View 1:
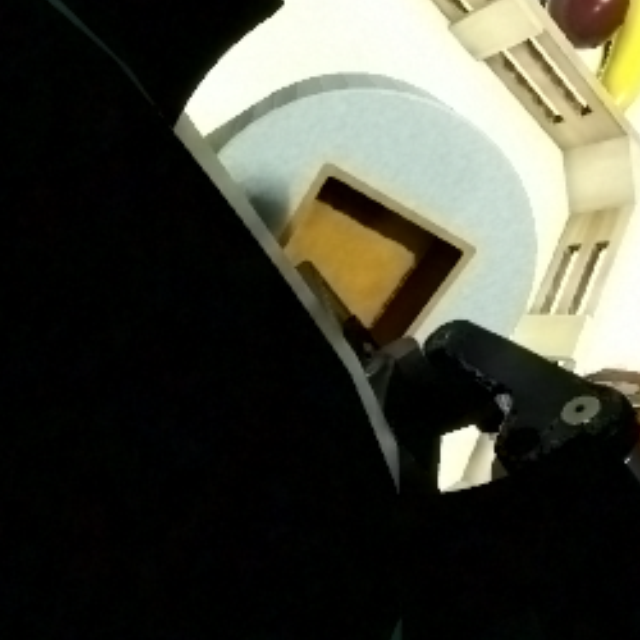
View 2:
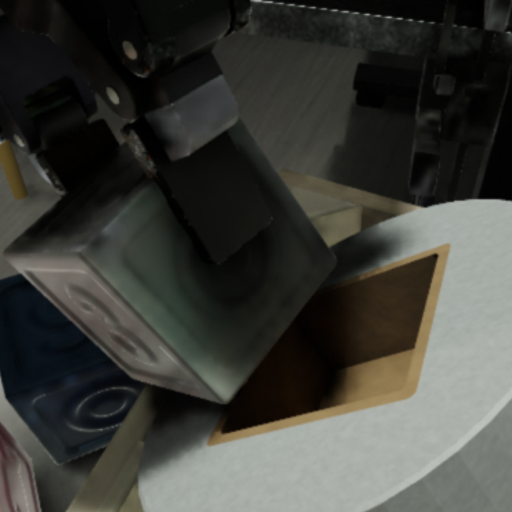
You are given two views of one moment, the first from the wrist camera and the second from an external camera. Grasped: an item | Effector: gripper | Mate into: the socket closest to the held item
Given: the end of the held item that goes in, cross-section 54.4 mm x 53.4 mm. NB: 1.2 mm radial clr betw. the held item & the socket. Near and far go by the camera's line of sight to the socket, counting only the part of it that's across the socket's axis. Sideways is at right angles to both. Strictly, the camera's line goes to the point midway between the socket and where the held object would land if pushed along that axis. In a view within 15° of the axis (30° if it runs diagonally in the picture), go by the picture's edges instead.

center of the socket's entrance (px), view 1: (356, 278)
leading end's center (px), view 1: (290, 351)
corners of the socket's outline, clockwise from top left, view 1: (329, 173), (465, 252), (379, 367), (251, 303)
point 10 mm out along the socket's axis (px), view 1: (359, 290)
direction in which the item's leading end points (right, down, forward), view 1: [-0.13, -0.47, 0.87]
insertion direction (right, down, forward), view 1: [-0.02, -0.46, 0.89]
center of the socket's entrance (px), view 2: (333, 339)
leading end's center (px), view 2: (233, 323)
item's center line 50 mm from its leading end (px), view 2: (119, 192)
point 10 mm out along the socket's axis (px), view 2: (314, 312)
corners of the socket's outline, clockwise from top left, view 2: (285, 306), (439, 251), (404, 389), (218, 435)
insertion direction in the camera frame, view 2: [0.50, 0.73, 0.46]
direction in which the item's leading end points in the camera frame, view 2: [0.50, 0.67, 0.55]
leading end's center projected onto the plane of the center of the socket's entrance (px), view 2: (253, 348)
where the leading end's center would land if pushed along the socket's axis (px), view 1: (290, 336)

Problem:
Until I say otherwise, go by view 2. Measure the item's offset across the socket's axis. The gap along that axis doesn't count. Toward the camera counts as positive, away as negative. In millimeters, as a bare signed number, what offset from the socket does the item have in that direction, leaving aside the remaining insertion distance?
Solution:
-27.5

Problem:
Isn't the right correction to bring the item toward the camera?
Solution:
Yes

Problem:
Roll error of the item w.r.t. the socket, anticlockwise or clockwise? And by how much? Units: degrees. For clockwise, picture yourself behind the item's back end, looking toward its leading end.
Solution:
clockwise, 25 deg

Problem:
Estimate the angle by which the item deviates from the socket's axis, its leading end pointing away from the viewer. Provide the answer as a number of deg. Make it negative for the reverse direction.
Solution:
6

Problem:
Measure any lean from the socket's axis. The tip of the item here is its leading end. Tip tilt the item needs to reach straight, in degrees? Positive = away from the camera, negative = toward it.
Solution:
-6°

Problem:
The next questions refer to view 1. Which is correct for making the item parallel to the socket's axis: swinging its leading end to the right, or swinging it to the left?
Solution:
right

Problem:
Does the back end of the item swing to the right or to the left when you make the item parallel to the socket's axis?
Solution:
left
